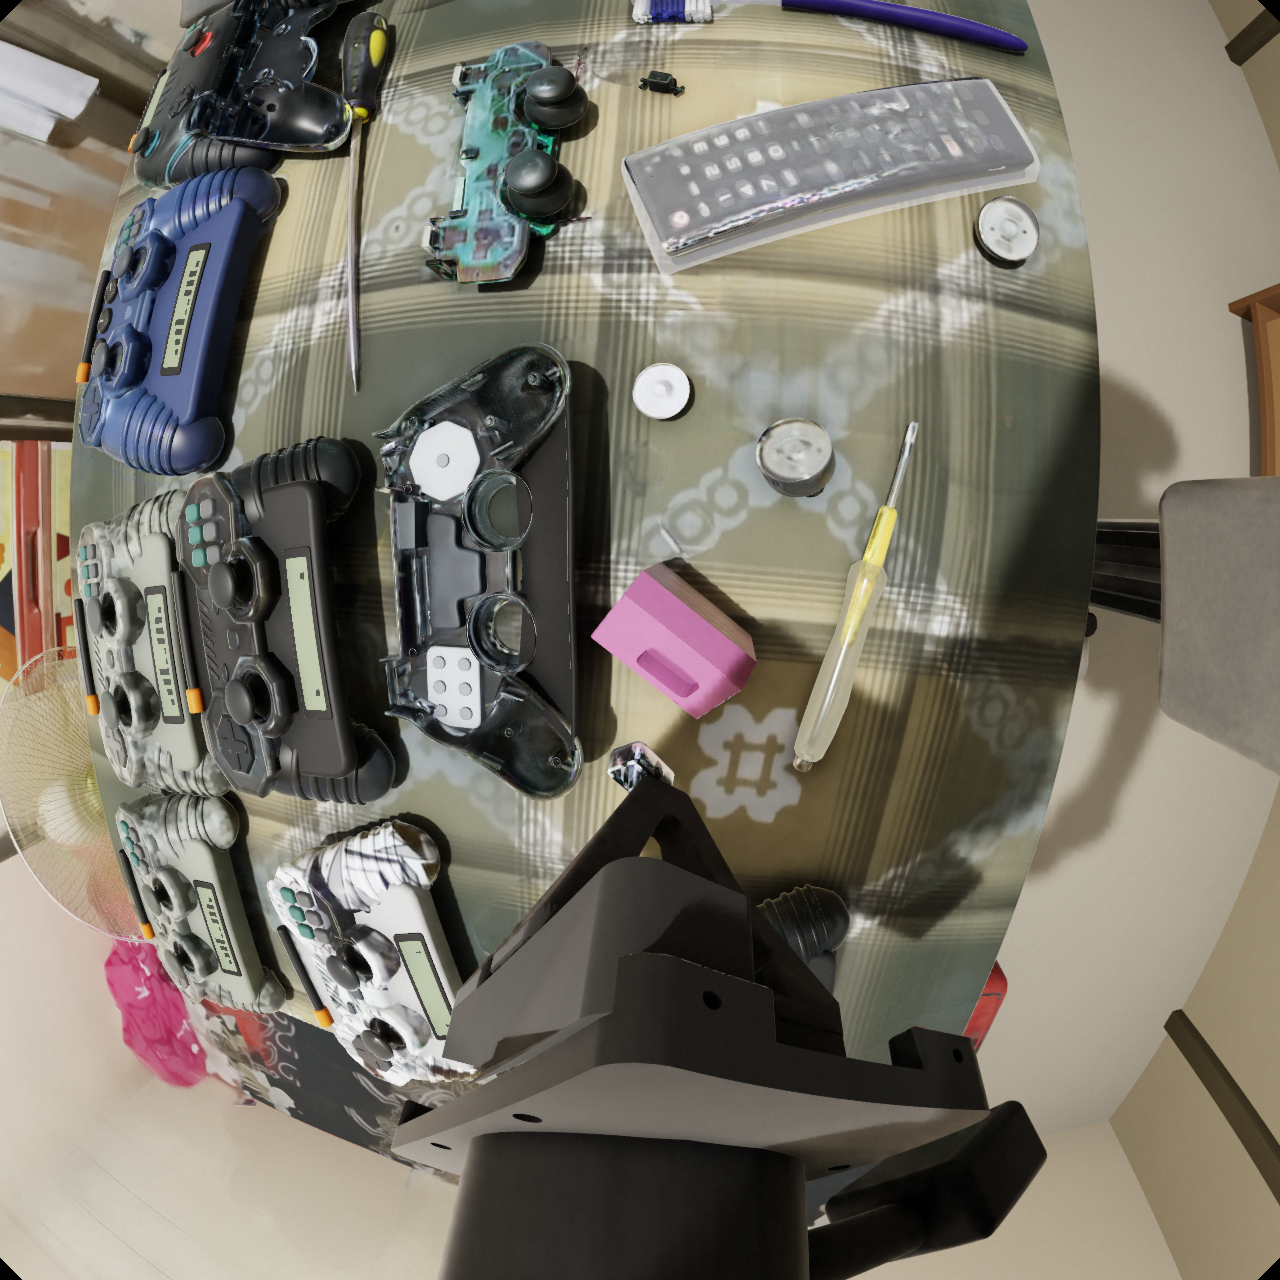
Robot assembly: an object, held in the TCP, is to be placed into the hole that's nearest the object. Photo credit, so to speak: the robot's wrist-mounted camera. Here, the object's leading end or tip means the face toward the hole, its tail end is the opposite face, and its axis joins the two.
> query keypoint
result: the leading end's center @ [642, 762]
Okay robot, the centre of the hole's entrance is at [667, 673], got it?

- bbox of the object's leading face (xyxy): [610, 740, 673, 782]
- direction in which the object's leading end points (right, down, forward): [0.03, -0.67, 0.74]
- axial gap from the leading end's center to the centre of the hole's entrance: 31 mm
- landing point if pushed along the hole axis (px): [690, 683]
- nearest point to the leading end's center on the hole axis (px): [618, 750]
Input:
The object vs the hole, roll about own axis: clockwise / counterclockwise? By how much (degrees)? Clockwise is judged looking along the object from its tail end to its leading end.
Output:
27° clockwise
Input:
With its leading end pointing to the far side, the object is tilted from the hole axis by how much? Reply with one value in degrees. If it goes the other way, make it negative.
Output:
15
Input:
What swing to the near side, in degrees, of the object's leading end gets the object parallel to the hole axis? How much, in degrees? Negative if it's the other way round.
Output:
15
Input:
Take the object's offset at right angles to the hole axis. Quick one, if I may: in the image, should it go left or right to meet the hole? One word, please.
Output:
left
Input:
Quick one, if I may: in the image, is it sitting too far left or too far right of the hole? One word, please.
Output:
right
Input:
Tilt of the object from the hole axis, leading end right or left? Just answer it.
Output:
left
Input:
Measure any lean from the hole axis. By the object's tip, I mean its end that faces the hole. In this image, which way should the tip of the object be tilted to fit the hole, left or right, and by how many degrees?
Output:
Right, 23 degrees
